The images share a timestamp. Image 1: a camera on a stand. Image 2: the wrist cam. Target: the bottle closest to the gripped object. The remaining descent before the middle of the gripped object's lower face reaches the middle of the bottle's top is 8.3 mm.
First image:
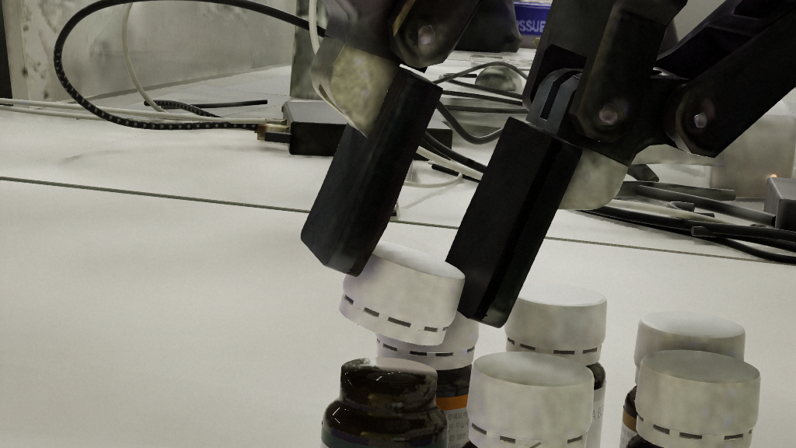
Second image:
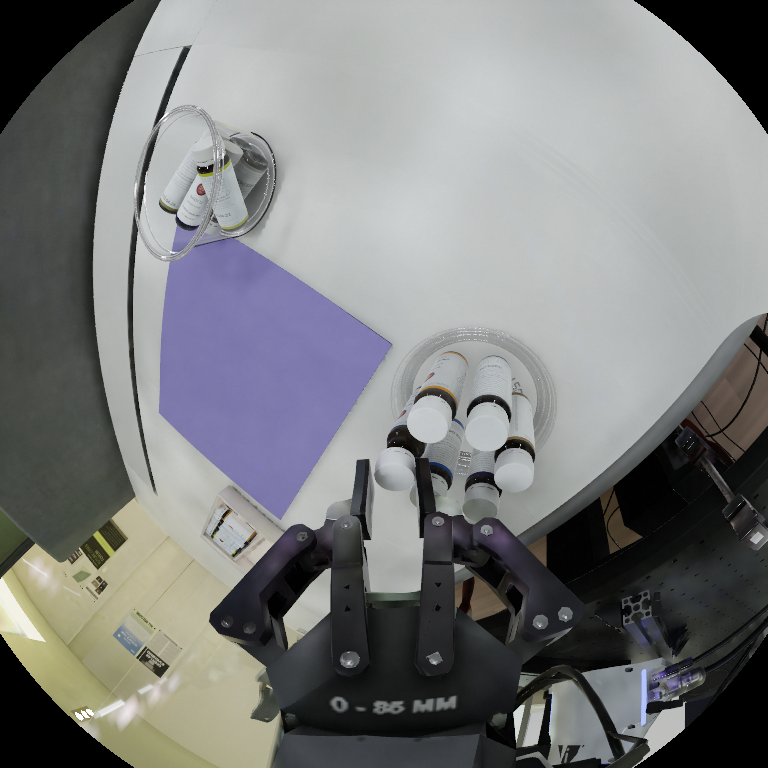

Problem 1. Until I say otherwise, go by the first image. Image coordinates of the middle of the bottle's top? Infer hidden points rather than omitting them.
(389, 370)

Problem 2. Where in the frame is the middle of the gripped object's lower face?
(390, 325)

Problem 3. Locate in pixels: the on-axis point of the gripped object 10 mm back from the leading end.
(406, 275)

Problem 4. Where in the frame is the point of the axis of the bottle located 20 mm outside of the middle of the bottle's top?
(396, 267)

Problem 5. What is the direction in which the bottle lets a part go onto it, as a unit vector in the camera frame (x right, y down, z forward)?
[-0.07, 0.98, 0.18]

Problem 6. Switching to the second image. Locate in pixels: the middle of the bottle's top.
(400, 454)

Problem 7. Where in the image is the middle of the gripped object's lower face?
(396, 460)

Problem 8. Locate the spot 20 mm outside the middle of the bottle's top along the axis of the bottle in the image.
(388, 477)

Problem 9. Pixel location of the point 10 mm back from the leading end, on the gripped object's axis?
(395, 473)

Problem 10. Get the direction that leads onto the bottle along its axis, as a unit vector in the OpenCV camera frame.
[0.35, -0.43, 0.83]

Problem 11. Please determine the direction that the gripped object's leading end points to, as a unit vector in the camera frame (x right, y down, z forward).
[0.11, -0.49, 0.86]

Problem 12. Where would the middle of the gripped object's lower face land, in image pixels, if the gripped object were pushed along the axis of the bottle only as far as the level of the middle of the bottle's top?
(401, 451)

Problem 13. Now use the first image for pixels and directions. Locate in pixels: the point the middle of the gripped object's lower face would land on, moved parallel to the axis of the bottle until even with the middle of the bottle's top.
(387, 367)

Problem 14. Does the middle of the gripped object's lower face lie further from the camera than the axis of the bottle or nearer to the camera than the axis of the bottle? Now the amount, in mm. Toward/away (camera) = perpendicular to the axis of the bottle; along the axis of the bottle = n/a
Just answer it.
further, 2.3 mm

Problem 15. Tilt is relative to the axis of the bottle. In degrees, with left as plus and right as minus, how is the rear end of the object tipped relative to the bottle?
-14°

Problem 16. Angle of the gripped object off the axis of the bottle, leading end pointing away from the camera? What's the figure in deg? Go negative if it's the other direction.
-1
